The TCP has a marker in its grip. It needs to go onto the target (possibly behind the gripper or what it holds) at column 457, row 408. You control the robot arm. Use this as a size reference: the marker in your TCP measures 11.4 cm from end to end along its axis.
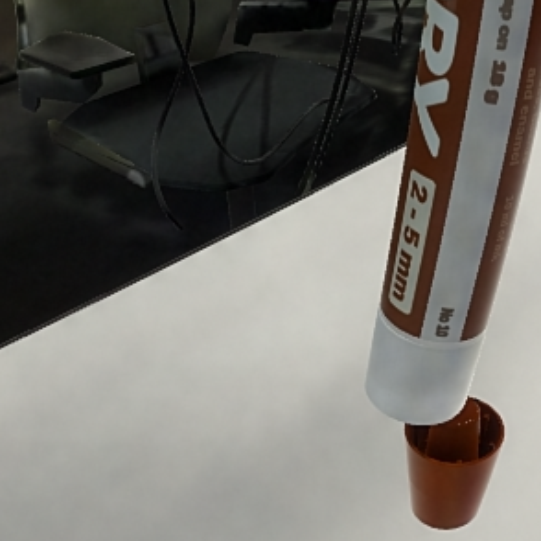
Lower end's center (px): (415, 389)
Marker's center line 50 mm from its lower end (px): (475, 111)
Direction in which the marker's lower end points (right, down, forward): [-0.07, 0.91, 0.42]
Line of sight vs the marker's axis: 49°
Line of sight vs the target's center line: 46°
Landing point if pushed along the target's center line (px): (412, 427)
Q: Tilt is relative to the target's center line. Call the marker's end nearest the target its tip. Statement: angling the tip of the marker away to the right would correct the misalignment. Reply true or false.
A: true
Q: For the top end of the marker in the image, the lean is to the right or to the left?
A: right
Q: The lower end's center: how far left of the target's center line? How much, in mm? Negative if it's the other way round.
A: 7.7
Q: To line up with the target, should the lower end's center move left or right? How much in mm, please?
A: Right, 7.7 mm
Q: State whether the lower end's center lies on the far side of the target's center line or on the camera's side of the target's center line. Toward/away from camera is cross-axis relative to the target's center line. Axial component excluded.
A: Camera's side
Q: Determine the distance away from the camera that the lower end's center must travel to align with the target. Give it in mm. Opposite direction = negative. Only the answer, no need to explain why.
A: 5.5
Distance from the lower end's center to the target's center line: 9.5 mm
